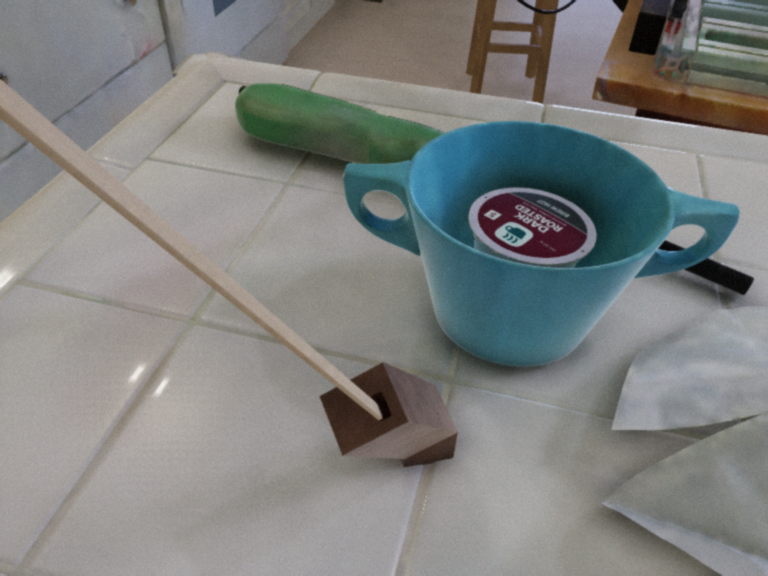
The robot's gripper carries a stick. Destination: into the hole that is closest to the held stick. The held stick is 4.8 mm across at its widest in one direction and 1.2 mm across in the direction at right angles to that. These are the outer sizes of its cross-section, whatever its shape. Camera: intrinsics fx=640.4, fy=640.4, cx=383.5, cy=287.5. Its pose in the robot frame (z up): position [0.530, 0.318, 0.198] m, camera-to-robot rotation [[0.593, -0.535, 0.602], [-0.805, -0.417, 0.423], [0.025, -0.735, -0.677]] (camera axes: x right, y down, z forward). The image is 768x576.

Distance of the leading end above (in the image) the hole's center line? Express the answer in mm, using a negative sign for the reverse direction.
-1.5

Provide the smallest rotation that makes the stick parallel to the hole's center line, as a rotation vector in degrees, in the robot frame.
[3, -10, 2]

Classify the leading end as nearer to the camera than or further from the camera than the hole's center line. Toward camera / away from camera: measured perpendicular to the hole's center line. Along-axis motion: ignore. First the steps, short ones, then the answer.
Leading end at (377, 411), hole at (380, 406)
Gap along the axis ≈ 12.2 mm
Pushed straight in, it lands at (393, 415)
Its miss has a component of 15.1 px nearer to the camera
Scale that way ≈ 3.53 px/mm
Offset = 15.1 / 3.53 = 4.3 mm
Final answer: Nearer

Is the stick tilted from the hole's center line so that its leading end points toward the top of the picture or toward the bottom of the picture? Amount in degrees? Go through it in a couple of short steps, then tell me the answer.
Leading end at (377, 411)
50 mm back along its center line: (289, 338)
If it were straight, that would be at (278, 388)
The difference has a component of 51.3 px toward the top of the picture
At about 5.65 px/mm, that's 51.3 / 5.65 = 9.1 mm
Its rear end leans asin(9.1 / 50) = 10° that way, so its leading end points toward the bottom of the picture
Final answer: 10° down

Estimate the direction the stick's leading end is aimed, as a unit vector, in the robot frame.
[0.47, -0.07, -0.88]

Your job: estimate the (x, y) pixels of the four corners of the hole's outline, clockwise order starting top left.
(369, 397), (381, 390), (392, 415), (379, 422)

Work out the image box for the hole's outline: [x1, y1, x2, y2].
[369, 390, 392, 422]

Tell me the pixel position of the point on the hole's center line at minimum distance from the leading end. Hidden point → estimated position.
(363, 402)
